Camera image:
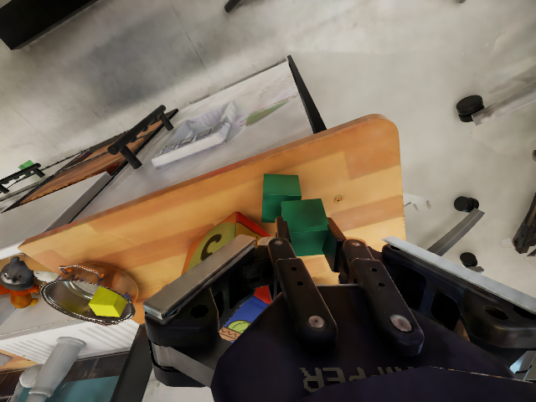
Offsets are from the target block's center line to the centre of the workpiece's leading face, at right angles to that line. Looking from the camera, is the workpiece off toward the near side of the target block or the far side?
Far side

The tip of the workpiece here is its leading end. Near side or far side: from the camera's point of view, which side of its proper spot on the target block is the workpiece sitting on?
Far side

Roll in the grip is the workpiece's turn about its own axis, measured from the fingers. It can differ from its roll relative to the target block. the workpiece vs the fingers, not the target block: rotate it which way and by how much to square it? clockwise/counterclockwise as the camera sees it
clockwise, 5.5°

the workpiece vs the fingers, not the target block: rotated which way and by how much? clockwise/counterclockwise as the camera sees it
counterclockwise, 5.5°

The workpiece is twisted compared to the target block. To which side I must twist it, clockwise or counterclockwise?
Clockwise

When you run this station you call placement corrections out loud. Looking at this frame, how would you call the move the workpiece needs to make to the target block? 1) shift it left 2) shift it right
1

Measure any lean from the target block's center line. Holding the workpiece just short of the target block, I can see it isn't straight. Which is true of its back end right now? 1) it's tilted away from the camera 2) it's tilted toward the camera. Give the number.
1

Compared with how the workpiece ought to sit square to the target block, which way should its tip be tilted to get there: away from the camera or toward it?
Away from the camera
